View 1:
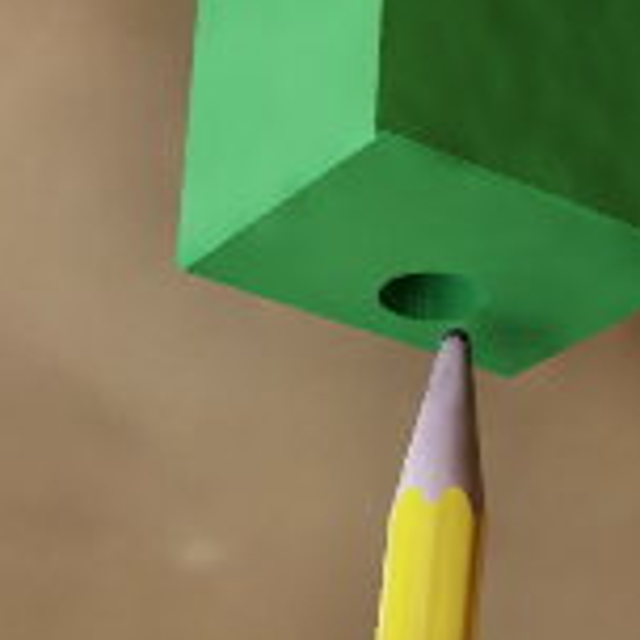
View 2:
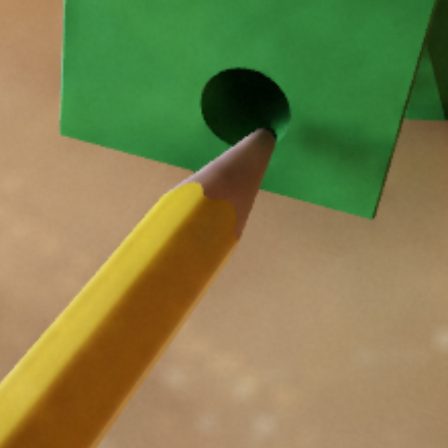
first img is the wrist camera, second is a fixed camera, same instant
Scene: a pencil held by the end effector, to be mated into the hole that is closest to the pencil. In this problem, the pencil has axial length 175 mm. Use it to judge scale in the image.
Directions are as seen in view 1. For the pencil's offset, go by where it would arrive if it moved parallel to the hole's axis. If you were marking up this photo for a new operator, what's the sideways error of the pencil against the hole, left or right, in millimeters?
Right, 2 mm
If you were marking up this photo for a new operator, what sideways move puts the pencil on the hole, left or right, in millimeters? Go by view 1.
Left, 2 mm
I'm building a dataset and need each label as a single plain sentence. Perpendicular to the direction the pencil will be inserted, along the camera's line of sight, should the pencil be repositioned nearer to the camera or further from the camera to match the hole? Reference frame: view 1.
It should be repositioned nearer to the camera.
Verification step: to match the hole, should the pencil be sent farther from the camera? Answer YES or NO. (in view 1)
NO
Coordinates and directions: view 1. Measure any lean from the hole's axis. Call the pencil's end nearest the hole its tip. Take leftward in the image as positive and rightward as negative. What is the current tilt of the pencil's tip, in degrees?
-4°
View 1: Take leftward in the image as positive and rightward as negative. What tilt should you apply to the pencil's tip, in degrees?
4°
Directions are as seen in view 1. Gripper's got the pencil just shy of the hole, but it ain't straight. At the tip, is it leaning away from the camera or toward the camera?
Away
